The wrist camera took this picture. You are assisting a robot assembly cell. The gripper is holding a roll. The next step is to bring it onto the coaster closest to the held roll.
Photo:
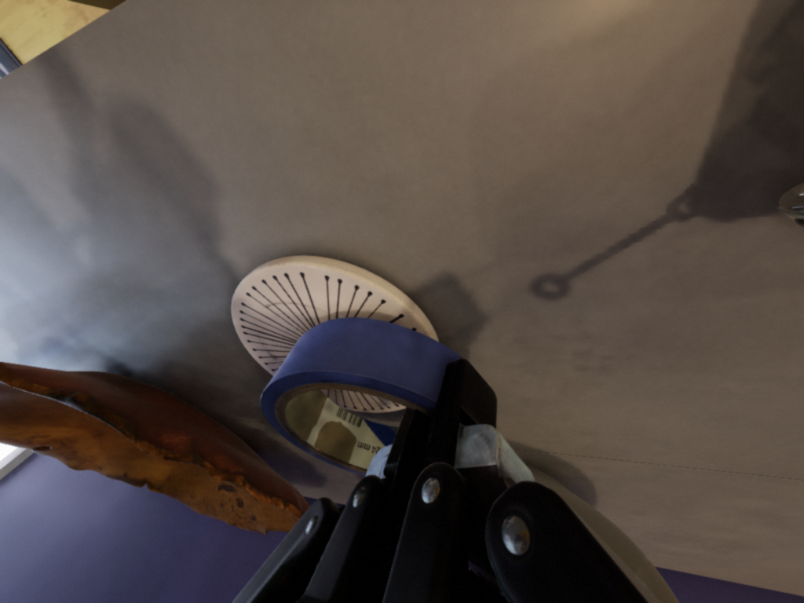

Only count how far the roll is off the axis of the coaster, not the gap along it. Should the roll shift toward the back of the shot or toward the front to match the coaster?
Toward the front
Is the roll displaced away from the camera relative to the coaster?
Yes
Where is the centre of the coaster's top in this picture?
(333, 356)
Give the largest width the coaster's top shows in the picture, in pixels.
223
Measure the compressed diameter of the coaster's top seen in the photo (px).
130
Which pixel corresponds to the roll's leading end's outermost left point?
(290, 355)
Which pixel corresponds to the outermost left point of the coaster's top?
(230, 317)
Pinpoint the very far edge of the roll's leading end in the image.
(362, 426)
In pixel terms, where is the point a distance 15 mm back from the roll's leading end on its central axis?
(375, 420)
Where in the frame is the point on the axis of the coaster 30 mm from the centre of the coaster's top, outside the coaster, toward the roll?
(303, 415)
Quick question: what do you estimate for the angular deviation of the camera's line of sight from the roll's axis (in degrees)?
60
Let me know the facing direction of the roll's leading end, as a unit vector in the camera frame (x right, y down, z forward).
[0.20, -0.62, 0.76]
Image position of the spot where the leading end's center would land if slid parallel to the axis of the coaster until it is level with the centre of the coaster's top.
(386, 380)
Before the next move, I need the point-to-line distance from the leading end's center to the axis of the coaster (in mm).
28.9
